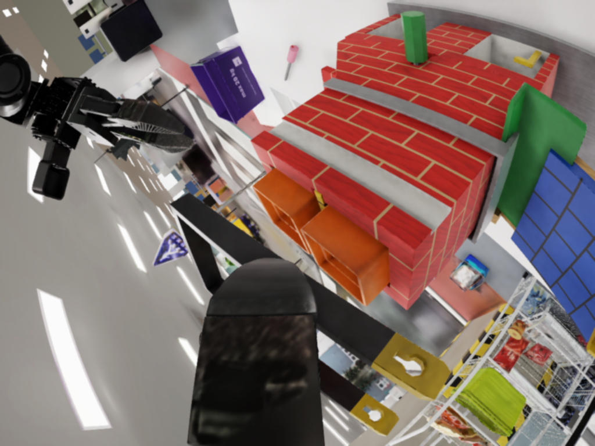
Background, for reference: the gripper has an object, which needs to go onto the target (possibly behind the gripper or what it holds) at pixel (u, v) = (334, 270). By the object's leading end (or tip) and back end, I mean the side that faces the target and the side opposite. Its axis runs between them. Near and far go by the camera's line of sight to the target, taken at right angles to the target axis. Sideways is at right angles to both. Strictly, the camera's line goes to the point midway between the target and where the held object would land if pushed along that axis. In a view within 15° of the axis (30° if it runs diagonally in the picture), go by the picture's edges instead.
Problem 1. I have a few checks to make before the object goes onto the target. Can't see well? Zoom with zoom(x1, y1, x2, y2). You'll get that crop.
zoom(170, 96, 520, 446)
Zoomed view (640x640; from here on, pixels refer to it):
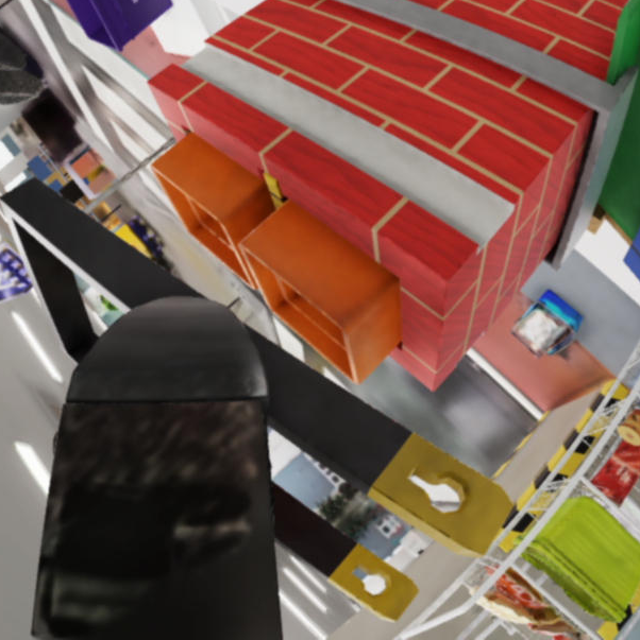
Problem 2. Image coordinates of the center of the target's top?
(300, 318)
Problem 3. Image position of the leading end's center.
(218, 389)
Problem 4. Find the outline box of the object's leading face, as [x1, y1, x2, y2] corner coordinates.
[35, 176, 520, 589]
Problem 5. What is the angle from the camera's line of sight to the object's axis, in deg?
69°
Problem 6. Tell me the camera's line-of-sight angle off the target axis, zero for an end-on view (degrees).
79°
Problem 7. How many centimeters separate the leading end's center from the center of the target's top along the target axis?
3.1 cm
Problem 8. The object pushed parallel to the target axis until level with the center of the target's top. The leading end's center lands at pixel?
(298, 316)
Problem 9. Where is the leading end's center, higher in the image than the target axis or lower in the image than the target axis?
higher
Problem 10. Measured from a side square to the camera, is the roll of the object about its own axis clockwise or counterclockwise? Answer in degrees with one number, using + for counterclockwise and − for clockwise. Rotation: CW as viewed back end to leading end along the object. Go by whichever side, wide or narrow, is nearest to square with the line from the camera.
27
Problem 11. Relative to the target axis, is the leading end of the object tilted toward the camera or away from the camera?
away
